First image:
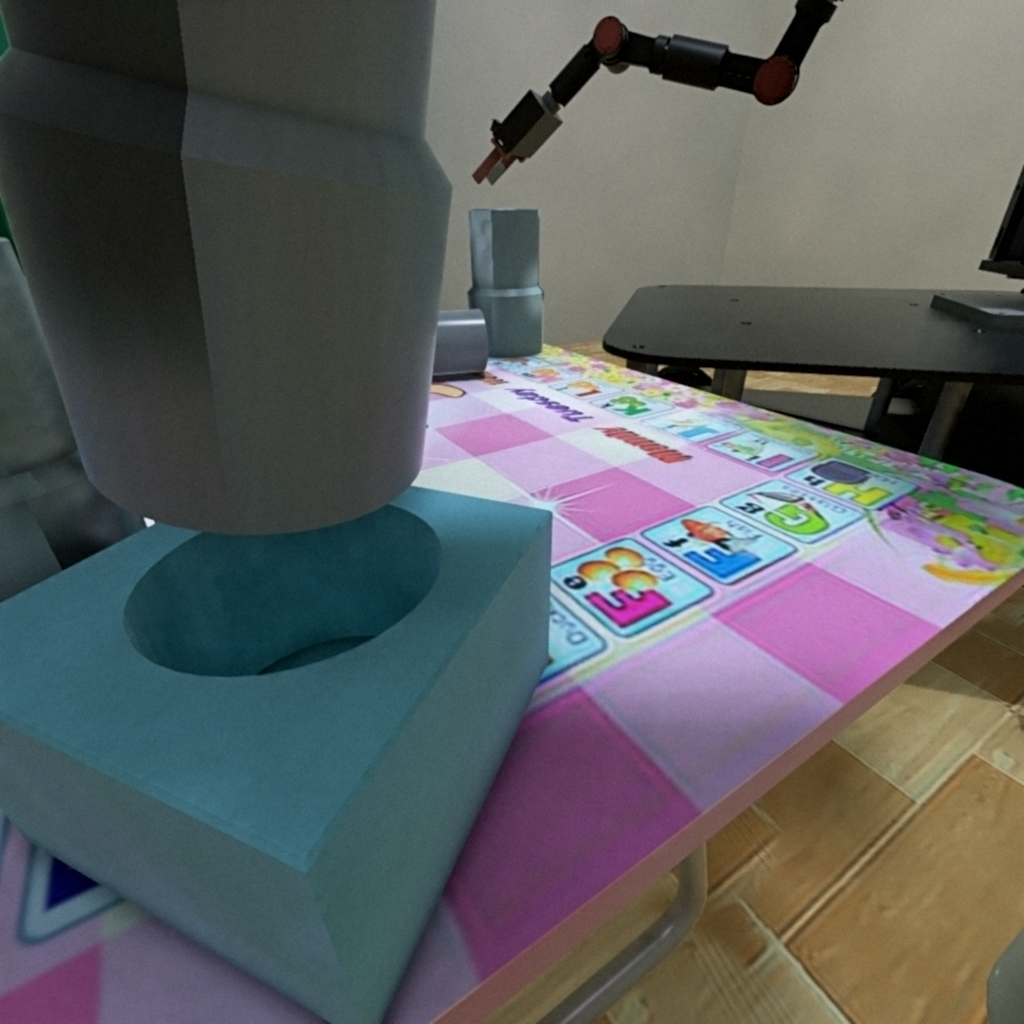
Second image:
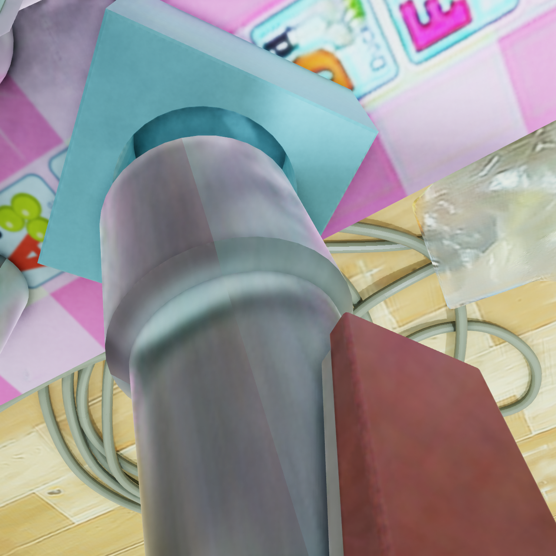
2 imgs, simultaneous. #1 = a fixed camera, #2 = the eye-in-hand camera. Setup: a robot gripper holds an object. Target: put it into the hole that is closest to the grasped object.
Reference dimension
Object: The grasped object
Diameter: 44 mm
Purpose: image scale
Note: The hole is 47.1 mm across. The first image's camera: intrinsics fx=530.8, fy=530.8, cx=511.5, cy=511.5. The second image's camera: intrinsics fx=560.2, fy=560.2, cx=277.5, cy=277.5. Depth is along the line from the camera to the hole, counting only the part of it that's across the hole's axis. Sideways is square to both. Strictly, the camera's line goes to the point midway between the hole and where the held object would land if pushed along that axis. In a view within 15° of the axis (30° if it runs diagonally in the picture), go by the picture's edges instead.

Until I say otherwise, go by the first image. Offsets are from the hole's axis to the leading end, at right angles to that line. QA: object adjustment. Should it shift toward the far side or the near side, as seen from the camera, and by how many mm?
Near side, 2.2 mm
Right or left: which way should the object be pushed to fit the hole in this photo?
It should be pushed to the left.
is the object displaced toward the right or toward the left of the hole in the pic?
toward the right
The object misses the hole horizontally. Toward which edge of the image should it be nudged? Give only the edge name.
left
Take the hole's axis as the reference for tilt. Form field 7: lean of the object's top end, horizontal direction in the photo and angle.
Right, 8°
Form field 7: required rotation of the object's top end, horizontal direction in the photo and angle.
Left, 8°
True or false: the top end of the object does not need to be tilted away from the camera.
False
